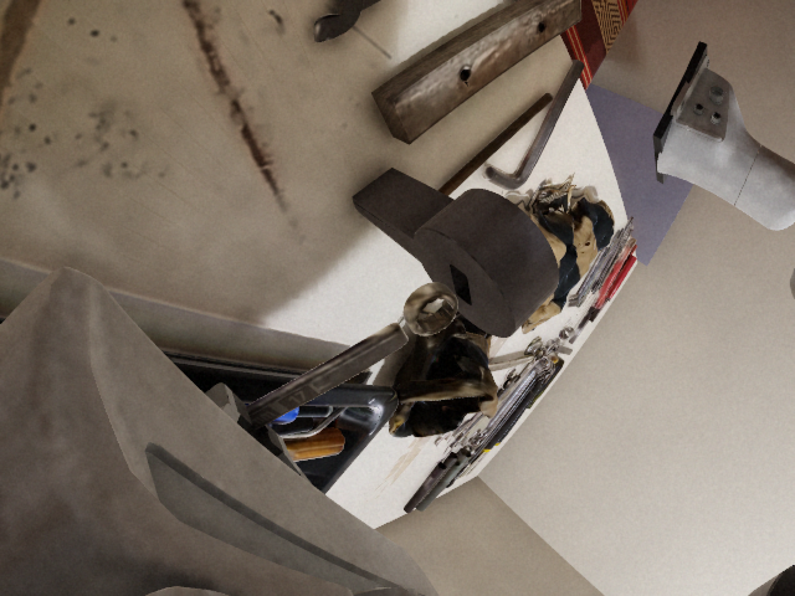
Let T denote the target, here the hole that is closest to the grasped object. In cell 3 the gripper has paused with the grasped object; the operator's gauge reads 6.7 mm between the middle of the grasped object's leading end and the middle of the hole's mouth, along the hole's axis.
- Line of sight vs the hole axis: 71°
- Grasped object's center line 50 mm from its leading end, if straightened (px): [358, 379]

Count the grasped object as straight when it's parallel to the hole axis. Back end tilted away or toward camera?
away

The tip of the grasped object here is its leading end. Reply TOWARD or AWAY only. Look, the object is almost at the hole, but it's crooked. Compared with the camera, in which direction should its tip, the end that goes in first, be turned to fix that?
AWAY

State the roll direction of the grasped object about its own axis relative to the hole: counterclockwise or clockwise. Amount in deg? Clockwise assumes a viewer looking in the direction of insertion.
Counterclockwise, 10°
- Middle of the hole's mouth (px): [461, 285]
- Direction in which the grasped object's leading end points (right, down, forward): [0.85, -0.52, 0.04]
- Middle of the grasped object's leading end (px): [454, 294]
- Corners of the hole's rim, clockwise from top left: [448, 262], [467, 276], [472, 307], [455, 294]

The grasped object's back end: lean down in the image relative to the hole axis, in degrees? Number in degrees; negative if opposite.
-10

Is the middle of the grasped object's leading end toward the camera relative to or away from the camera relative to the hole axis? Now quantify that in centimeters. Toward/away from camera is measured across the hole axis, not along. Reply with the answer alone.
Toward, 0.55 cm

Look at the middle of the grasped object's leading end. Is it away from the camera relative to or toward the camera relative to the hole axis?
Toward

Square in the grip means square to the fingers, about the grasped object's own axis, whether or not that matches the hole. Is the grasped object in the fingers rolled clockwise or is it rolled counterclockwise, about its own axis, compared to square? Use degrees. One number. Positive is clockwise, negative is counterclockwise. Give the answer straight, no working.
10
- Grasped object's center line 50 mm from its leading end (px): [346, 360]
